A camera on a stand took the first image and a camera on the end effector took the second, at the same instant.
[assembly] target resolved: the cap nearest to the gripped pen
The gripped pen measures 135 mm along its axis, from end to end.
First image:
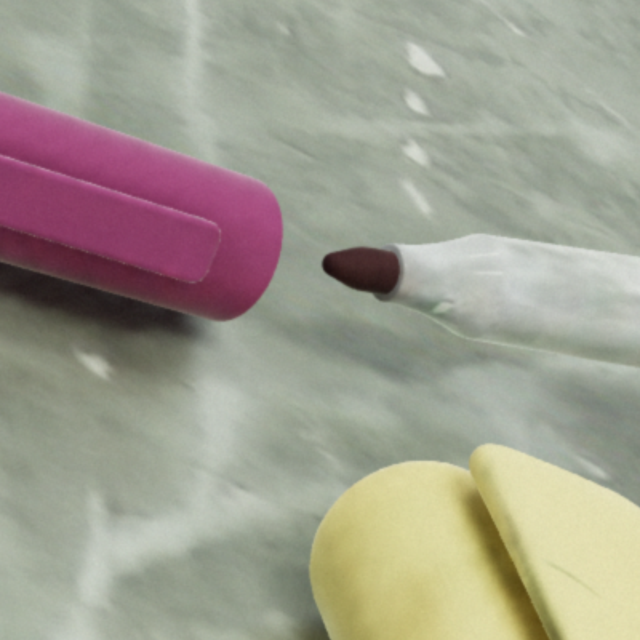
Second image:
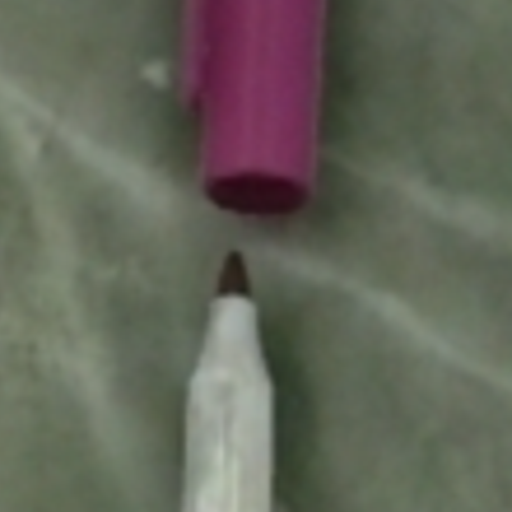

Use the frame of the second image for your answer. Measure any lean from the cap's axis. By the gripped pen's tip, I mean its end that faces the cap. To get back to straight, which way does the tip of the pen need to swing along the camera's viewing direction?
Toward the camera

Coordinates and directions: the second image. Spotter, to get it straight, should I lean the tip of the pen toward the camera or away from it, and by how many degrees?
Toward the camera, 6.9°

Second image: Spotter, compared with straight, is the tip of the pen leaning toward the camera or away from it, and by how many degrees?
Away from the camera, 6.9°

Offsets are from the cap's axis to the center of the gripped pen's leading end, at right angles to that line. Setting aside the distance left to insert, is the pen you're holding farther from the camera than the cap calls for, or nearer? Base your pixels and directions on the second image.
Nearer

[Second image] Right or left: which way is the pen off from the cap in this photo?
It's off to the left.

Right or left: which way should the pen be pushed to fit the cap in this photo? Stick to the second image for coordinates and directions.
It should be pushed to the right.
